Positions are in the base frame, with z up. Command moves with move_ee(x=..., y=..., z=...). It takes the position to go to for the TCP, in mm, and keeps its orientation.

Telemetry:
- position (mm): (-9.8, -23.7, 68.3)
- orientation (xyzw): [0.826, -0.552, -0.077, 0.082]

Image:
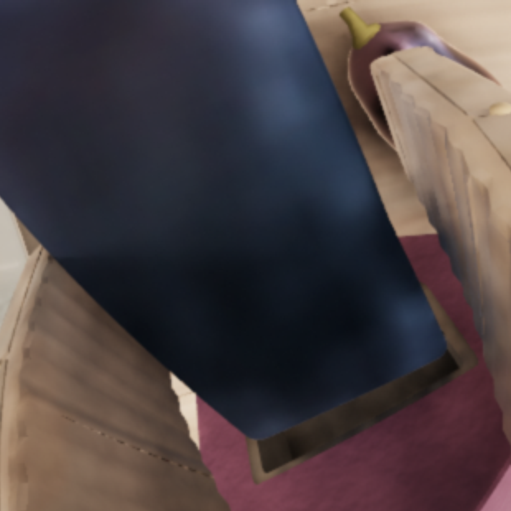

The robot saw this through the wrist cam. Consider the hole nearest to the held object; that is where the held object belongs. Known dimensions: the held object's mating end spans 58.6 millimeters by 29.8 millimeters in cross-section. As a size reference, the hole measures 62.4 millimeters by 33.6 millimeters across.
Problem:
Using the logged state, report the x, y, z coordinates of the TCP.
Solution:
(-9.8, -23.7, 68.3)
